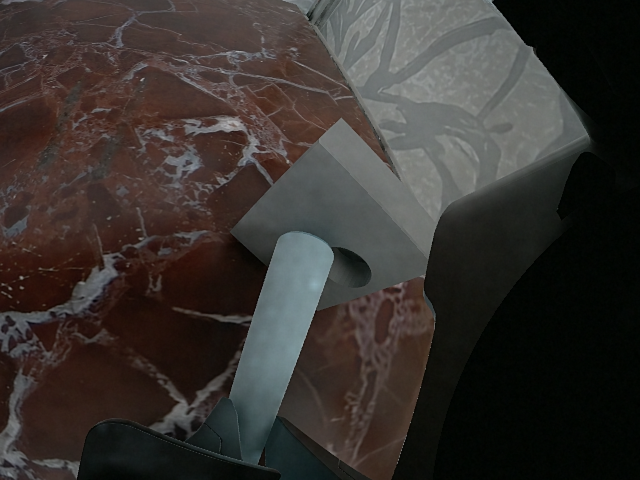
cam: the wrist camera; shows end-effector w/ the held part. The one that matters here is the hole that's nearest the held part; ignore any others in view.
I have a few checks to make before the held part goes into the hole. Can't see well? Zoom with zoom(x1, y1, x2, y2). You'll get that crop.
zoom(160, 40, 500, 380)
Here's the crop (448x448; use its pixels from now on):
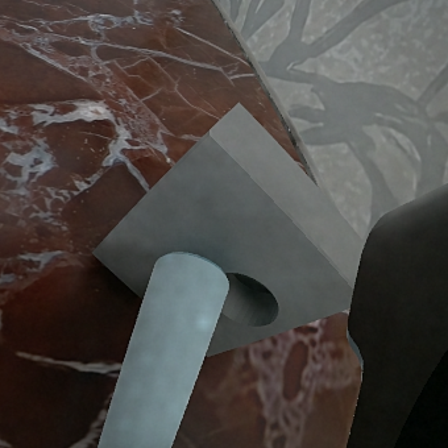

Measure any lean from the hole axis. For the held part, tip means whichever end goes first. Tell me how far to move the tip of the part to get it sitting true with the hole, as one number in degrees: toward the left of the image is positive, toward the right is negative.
-12°

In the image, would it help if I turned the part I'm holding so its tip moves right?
Yes

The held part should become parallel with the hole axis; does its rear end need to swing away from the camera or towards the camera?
towards

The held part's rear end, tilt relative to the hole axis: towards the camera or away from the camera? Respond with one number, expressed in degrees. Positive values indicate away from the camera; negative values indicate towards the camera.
7

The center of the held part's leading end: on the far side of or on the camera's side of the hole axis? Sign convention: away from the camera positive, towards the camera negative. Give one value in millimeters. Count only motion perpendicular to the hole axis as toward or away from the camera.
-6.4

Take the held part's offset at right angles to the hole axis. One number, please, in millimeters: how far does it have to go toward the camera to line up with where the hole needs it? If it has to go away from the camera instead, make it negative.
-6.4 mm

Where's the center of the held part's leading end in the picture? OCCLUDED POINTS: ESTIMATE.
(194, 270)

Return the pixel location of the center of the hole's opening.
(242, 301)

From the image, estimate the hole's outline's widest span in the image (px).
75 px

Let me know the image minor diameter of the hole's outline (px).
46 px

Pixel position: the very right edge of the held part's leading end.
(227, 282)

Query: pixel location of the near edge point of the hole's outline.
(257, 280)

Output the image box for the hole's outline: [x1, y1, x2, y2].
[208, 272, 278, 326]

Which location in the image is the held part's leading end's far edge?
(186, 285)

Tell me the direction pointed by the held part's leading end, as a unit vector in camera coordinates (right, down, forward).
[0.26, -0.80, 0.54]

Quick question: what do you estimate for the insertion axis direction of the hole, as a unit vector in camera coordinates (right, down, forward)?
[0.41, -0.64, 0.64]

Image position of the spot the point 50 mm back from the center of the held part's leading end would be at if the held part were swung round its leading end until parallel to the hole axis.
(119, 381)

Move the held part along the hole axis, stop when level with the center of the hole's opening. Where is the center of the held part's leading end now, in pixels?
(199, 262)
